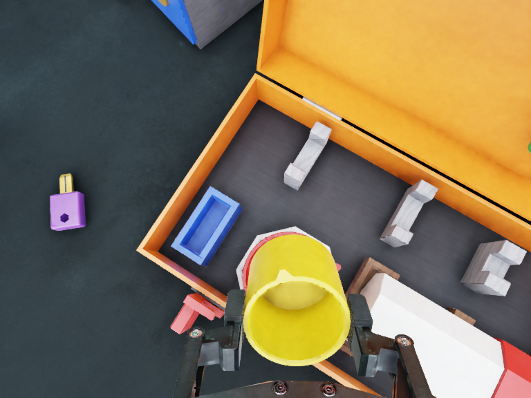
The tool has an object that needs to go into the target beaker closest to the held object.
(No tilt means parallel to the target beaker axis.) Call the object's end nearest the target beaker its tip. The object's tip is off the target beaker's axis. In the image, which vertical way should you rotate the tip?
Down
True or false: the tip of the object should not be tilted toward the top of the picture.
True
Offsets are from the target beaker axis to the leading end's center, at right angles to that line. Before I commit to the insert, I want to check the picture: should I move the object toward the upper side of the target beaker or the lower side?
Move it toward the lower side in the picture.
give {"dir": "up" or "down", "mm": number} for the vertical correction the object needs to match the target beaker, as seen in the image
{"dir": "down", "mm": 2.6}
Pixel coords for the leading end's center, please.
[292, 273]
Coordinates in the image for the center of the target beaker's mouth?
[288, 278]
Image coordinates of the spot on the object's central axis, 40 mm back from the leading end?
[296, 319]
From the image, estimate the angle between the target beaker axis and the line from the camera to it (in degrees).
2°
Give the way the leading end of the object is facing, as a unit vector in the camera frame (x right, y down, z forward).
[0.03, -0.33, 0.94]
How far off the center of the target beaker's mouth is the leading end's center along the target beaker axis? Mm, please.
Unclear when looking along the axis: about 5 to 29 mm. A look from the side would help.
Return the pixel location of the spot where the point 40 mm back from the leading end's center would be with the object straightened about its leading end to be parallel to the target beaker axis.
[296, 273]
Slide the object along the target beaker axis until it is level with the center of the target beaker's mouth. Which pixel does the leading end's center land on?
[291, 273]
